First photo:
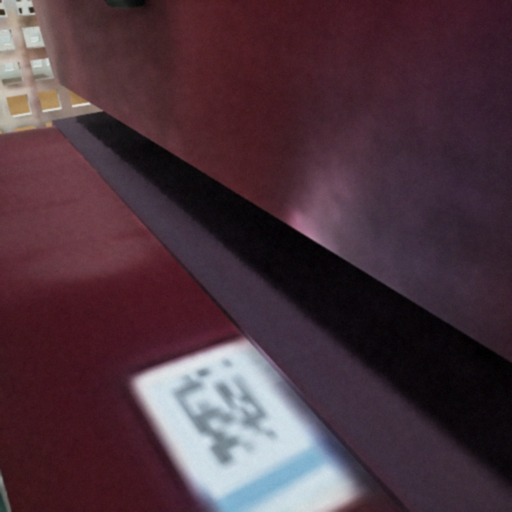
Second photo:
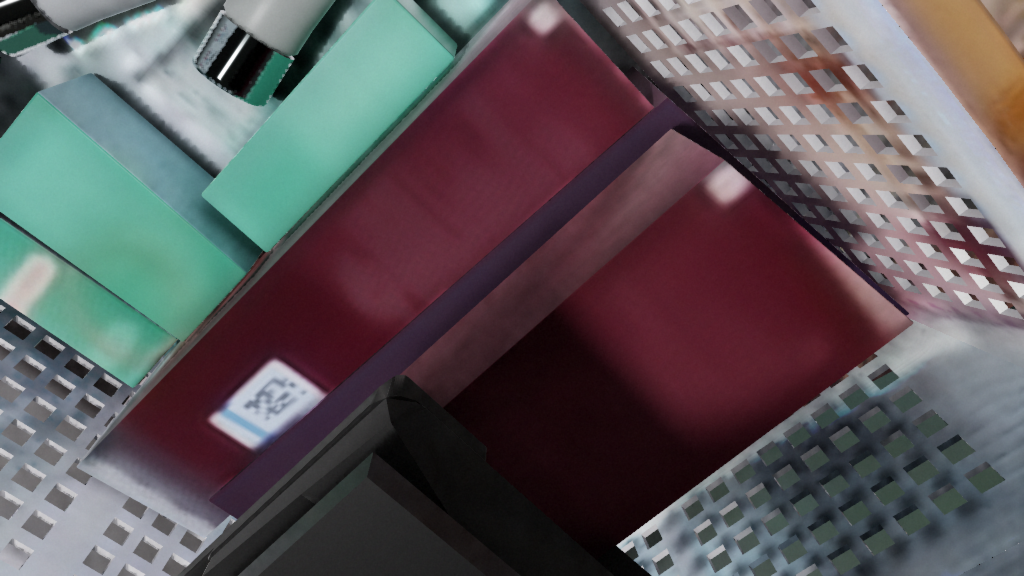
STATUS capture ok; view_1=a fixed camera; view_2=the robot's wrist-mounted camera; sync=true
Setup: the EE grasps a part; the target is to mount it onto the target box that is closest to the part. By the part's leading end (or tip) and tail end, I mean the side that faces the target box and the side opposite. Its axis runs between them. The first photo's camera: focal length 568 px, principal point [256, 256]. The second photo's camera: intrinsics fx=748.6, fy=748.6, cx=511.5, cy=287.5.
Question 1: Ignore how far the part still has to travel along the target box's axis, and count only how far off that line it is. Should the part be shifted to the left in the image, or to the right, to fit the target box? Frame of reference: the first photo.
It should be shifted to the left.
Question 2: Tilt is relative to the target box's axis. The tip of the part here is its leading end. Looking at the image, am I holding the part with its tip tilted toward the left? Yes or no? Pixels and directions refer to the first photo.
No
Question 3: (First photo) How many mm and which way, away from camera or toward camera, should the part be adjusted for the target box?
1.9 mm away from the camera.
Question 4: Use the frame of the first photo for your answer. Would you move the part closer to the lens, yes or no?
No
